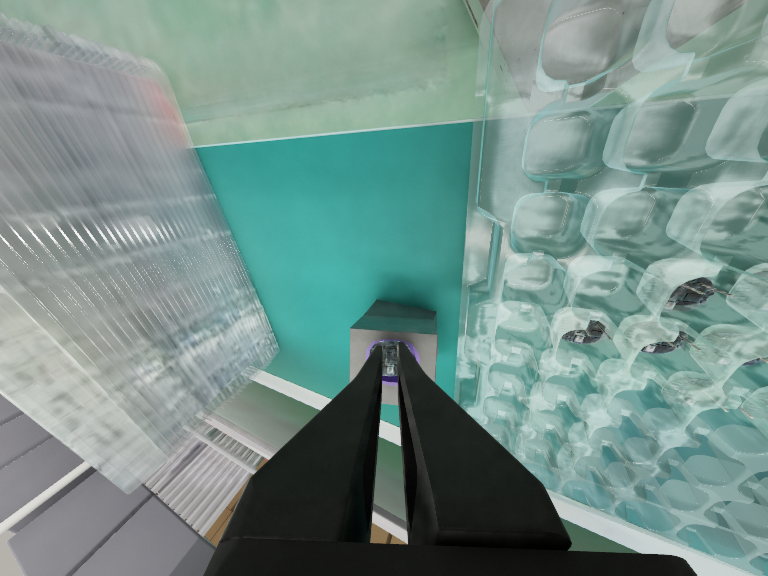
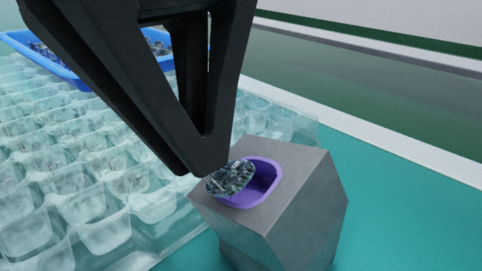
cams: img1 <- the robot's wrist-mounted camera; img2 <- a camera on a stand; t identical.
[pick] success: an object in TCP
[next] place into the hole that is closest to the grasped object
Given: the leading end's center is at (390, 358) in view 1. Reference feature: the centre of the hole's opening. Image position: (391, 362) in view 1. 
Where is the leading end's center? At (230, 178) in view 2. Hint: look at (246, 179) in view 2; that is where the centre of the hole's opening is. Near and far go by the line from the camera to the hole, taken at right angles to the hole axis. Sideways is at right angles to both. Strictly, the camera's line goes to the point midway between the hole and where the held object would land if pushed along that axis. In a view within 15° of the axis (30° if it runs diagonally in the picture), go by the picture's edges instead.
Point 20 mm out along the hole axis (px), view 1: (387, 379)
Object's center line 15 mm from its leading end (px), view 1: (390, 370)
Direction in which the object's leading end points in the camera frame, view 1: [0.03, -0.11, 0.99]
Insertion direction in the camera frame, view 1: [0.15, -0.10, 0.98]
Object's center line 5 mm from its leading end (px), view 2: (224, 169)
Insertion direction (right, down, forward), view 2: [0.43, 0.74, 0.52]
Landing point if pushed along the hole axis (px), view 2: (238, 190)
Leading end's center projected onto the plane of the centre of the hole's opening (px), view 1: (391, 352)

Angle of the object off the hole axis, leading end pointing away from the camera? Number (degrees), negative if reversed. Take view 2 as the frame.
-6.3

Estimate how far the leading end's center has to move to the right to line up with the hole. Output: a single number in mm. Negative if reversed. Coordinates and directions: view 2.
6

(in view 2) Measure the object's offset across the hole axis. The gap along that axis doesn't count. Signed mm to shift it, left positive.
-6 mm

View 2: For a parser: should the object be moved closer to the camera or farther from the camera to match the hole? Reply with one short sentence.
It should be moved farther from the camera.

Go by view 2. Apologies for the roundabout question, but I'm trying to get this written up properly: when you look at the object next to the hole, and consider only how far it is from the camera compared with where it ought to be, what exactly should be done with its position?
Move it farther from the camera

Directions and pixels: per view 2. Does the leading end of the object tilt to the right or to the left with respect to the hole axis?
Right

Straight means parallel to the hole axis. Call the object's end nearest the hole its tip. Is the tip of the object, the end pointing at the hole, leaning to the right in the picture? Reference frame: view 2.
Yes
